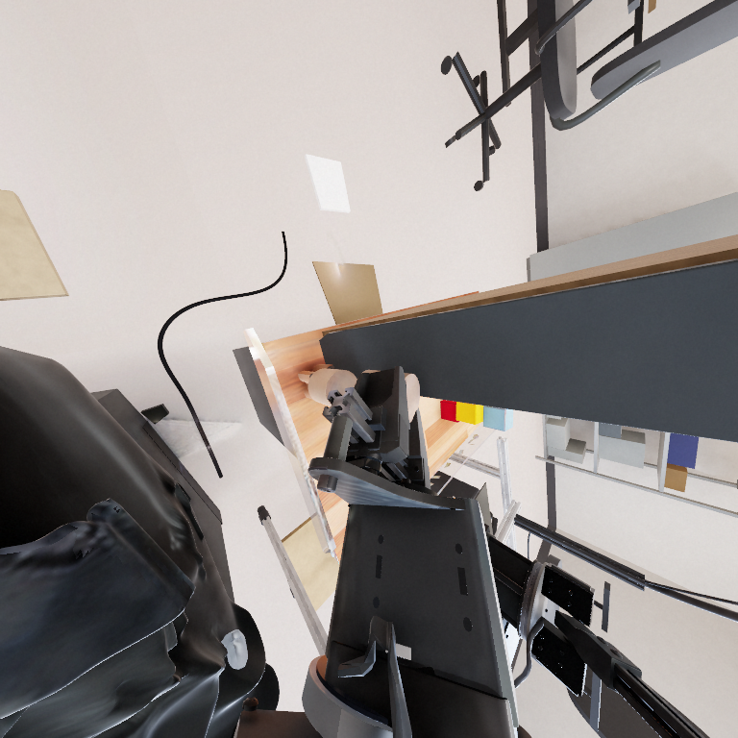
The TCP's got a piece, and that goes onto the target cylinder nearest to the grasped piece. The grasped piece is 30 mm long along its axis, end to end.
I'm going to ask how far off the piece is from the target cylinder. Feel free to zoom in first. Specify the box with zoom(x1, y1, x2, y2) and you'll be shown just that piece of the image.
zoom(290, 320, 430, 460)
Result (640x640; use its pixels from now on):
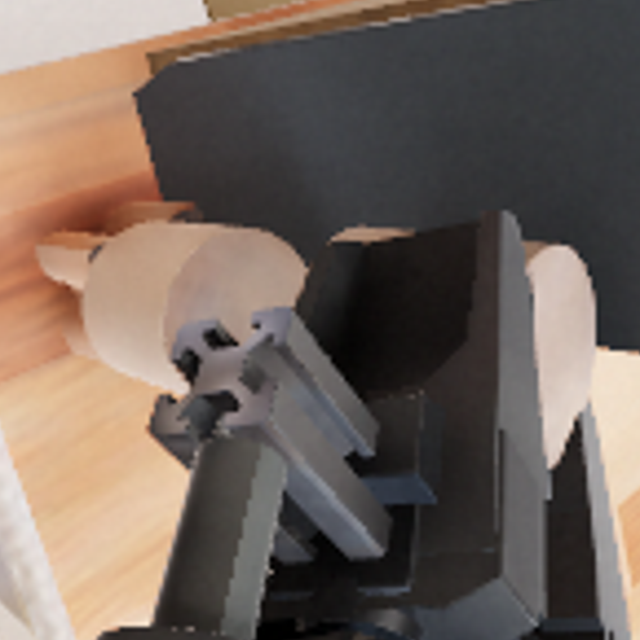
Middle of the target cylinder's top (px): [243, 317]
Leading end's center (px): [354, 328]
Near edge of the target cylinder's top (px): [164, 302]
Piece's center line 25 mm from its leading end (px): [514, 354]
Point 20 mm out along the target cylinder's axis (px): [318, 333]
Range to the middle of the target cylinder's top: 16.2 cm
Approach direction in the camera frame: [-0.63, -0.04, 0.77]
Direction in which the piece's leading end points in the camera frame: [-0.81, -0.07, 0.58]
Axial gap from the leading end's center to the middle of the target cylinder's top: 2.75 cm
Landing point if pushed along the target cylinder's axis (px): [247, 307]
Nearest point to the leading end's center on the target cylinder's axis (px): [350, 340]

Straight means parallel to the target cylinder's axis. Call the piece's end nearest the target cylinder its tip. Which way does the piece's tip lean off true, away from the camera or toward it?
Toward

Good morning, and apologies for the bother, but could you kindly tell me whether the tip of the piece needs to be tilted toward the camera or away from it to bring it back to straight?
Away
